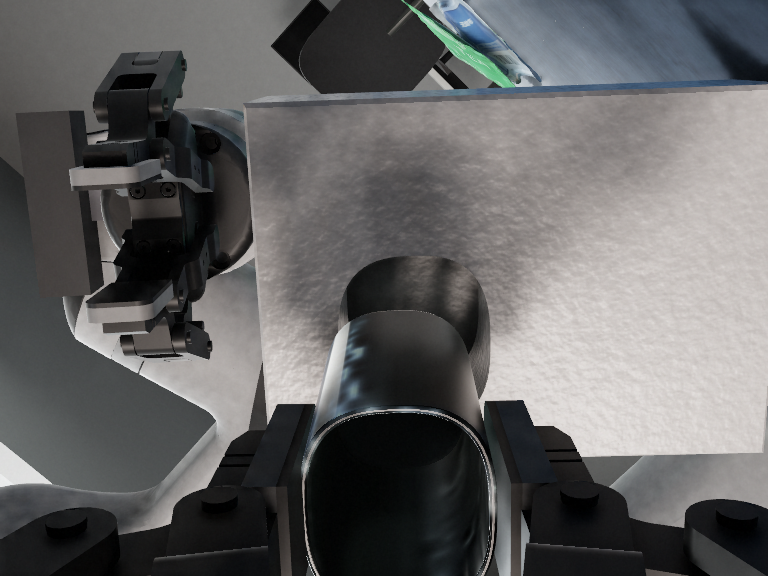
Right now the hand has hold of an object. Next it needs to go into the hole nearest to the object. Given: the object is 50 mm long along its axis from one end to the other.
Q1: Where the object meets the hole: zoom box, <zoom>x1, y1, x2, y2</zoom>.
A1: <zoom>190, 190, 570, 570</zoom>
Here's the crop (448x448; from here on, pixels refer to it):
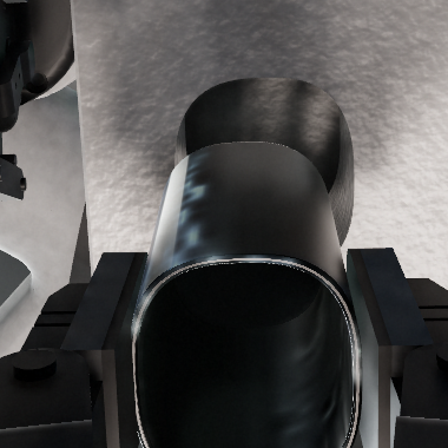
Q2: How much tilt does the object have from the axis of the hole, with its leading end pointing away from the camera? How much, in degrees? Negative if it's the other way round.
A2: -1
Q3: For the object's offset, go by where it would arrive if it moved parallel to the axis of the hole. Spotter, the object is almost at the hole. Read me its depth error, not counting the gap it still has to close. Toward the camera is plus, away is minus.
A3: -9.9 mm
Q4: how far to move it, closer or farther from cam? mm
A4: closer, 9.9 mm
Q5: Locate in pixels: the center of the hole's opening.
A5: (264, 181)
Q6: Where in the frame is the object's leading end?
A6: (246, 236)
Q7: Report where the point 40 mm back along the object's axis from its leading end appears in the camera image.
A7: (245, 346)
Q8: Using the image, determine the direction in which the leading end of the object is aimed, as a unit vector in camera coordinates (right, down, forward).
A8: [0.02, -0.28, 0.96]
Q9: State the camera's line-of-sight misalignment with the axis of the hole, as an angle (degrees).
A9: 19°
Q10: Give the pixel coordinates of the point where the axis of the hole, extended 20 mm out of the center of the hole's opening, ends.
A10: (266, 220)
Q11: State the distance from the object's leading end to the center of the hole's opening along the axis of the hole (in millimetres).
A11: 2.2 mm
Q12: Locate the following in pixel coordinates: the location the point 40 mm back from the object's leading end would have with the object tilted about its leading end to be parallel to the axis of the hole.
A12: (245, 340)
